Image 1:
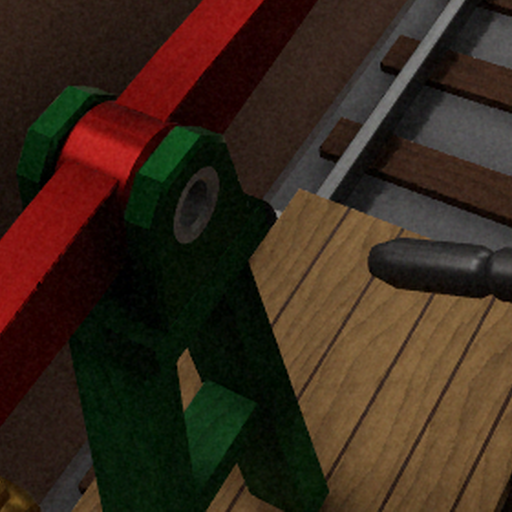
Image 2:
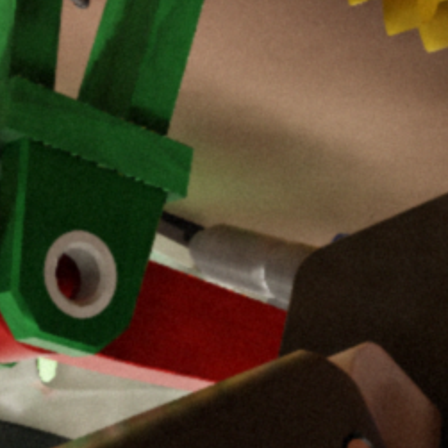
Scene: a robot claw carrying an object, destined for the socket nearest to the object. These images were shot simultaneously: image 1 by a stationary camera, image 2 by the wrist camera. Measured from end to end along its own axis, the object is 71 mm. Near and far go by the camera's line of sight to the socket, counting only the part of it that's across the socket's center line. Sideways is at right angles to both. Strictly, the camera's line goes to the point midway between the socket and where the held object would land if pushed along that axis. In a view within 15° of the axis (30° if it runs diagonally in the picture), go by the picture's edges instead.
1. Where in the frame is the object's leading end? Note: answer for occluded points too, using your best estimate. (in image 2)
[204, 247]
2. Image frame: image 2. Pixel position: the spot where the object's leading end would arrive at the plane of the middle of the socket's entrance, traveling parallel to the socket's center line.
[67, 278]
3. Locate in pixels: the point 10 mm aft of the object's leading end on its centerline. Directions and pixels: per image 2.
[246, 259]
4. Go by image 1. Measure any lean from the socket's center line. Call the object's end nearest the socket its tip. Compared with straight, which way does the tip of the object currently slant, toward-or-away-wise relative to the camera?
Away from the camera
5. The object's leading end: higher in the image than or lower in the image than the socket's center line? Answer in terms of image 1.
Higher
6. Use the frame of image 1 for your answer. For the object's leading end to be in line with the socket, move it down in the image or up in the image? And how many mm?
Down, 2.3 mm
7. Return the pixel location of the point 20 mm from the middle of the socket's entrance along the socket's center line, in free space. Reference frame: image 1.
[312, 252]
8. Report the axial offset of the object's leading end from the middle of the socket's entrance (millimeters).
29.3 mm
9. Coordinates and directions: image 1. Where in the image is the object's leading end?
[375, 260]
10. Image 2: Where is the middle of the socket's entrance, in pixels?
[80, 274]
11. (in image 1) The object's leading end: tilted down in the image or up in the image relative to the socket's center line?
Down
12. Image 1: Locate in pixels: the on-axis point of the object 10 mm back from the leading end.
[439, 267]
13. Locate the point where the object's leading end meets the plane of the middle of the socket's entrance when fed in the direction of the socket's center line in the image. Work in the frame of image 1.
[202, 190]
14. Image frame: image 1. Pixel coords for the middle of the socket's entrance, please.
[196, 204]
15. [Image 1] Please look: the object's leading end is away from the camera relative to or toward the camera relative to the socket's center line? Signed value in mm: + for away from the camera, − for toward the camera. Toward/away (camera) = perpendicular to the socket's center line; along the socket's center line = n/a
0.2
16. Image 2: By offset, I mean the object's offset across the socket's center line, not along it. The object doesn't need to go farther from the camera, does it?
Yes, it does.
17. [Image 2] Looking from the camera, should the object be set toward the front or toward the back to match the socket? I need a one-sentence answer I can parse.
It should be set toward the back.
